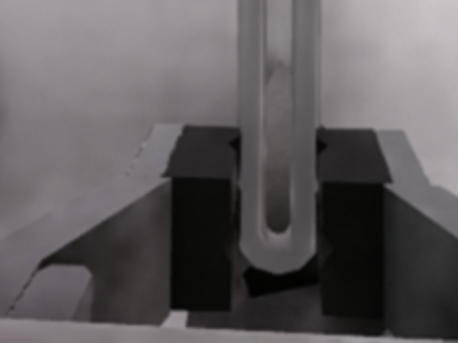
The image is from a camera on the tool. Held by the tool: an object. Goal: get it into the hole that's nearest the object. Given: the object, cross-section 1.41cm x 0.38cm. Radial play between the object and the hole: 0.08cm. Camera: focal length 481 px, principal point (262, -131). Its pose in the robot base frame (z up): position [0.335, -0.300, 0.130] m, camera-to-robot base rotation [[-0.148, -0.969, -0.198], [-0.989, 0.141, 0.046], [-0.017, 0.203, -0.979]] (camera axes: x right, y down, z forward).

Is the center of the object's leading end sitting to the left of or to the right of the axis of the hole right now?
Left

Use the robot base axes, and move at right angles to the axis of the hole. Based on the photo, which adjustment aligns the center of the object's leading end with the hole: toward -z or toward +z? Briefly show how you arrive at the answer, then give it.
Move to the right ≈ 0.9 mm, along [0.13, -0.94, -0.30]
Move further from the camera ≈ 1.3 mm, along [-0.04, 0.30, -0.95]
z: 0.9 × -0.3 + 1.3 × -0.95 = -1.5 mm
So: -z

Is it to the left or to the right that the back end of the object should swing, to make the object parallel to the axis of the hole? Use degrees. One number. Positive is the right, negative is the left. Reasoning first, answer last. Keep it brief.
Leading end at (277, 269)
30 mm back along its center line: (278, 86)
If it were straight, that would be at (225, 117)
The difference has a component of 62.8 px to the right
At about 6.28 px/mm, that's 62.8 / 6.28 = 10.0 mm
Its back end leans asin(10.0 / 30) = 19° that way, so its leading end points to the left
So: -19

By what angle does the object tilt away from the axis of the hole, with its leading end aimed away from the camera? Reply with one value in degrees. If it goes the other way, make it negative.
-9

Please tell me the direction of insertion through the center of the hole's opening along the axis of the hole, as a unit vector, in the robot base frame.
[-0.99, -0.13, 0.00]

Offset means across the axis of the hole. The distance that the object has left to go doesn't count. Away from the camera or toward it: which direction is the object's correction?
Away from the camera.

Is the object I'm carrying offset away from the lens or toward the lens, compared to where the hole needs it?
It's offset toward the lens.

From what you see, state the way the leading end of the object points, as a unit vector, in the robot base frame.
[-0.96, 0.15, 0.25]
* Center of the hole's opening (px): (285, 274)
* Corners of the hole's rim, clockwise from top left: (242, 267), (328, 249), (331, 281), (240, 300)
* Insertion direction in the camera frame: [0.28, 0.94, 0.19]
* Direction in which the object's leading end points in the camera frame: [-0.01, 1.00, -0.05]
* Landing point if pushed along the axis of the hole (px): (282, 284)
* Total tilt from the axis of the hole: 22°
